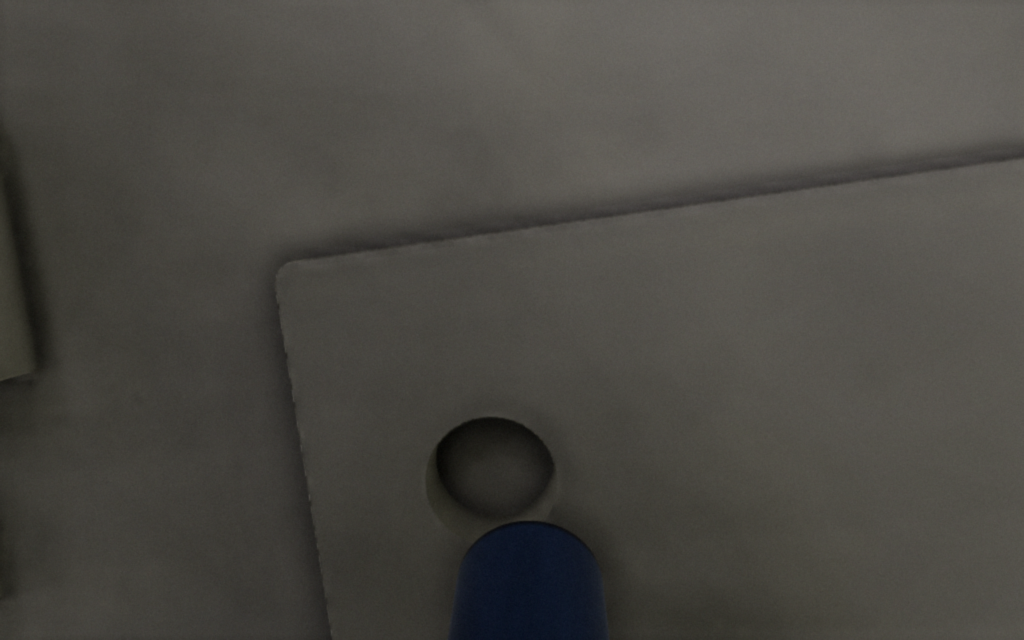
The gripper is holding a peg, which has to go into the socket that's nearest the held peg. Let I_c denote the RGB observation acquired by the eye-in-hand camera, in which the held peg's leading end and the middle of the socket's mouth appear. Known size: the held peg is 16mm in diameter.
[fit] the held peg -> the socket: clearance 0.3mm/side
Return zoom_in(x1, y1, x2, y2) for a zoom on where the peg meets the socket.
zoom_in(320, 260, 700, 640)
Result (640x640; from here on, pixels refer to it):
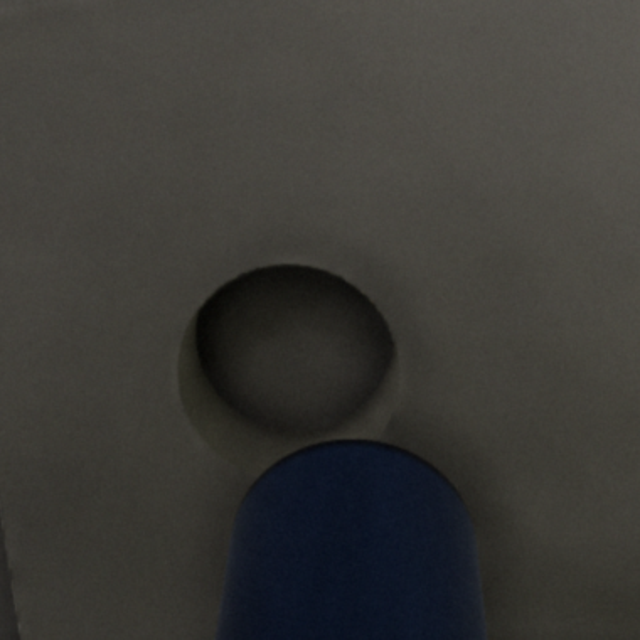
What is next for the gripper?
Tilt the peg's tail end 11 degrees to the near side, pivoting on its leading end. Move the peg 5 mm left and 6 mm to the near side. Then slide it straight in.
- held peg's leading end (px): (353, 546)
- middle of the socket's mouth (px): (288, 373)
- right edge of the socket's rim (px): (398, 381)
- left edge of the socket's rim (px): (178, 365)
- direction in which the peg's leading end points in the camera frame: [0.03, -0.28, 0.96]
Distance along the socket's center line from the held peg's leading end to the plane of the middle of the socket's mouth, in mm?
Unclear when looking along the axis: about 13 to 27 mm. A side view would help.
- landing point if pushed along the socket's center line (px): (353, 456)
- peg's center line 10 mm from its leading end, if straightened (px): (353, 606)
